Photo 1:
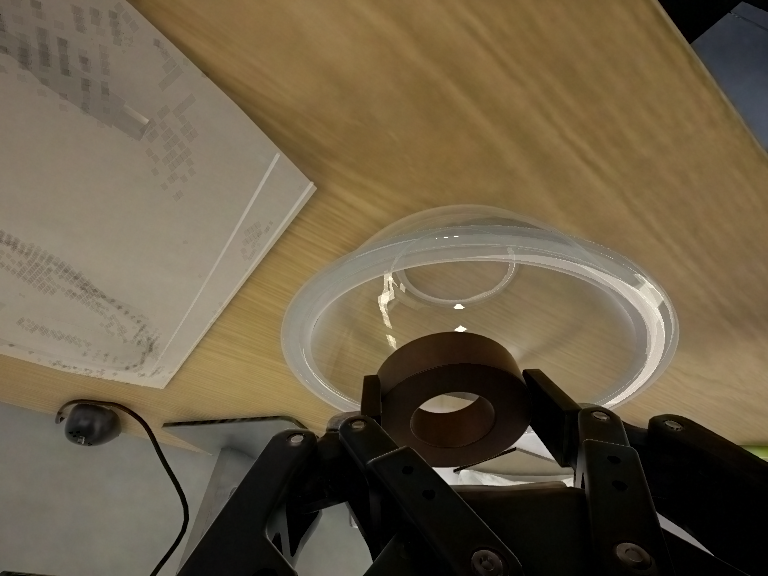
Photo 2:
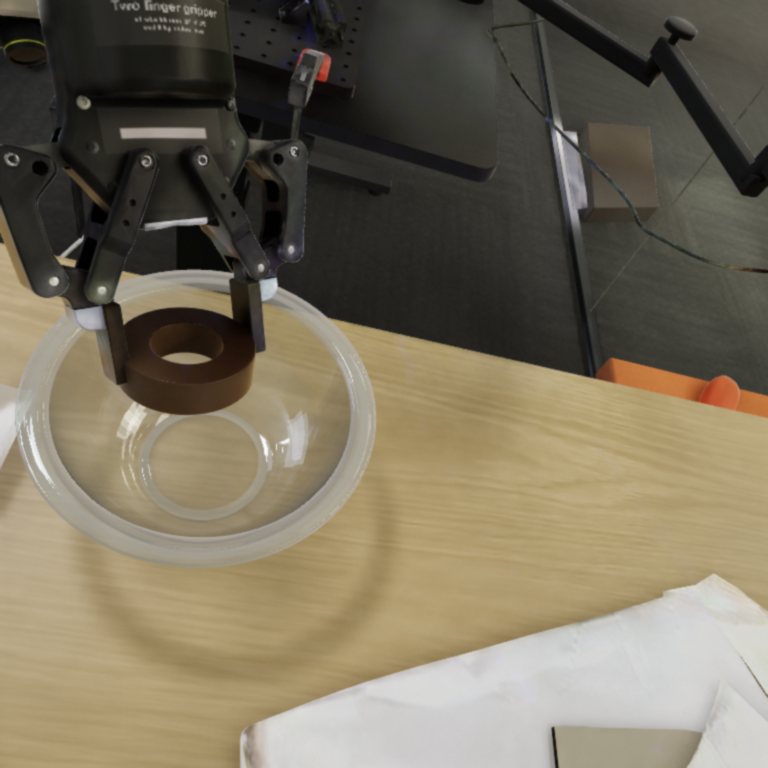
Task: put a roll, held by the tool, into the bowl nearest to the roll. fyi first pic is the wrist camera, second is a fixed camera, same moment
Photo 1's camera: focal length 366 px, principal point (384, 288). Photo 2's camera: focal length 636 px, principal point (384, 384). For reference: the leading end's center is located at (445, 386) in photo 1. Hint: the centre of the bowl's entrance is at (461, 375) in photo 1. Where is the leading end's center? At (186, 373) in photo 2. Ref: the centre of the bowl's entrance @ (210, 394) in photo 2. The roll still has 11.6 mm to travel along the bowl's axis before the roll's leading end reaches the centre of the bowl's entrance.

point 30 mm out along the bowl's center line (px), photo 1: (465, 437)
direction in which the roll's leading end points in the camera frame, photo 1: [-0.03, -0.54, 0.84]
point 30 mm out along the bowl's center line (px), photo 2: (213, 360)
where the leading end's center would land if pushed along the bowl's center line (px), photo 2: (186, 386)
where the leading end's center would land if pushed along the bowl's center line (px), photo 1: (444, 364)
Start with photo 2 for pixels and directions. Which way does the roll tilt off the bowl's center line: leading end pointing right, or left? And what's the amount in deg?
right, 1°
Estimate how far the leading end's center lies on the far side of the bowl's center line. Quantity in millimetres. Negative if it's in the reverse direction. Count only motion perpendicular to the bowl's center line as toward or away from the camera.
4.5
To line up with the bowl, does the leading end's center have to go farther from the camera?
no
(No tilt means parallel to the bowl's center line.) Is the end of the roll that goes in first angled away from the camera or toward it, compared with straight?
toward
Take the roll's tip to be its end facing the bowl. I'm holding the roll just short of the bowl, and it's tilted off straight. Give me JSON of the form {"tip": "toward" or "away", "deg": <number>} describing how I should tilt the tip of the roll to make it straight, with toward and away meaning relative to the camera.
{"tip": "away", "deg": 18}
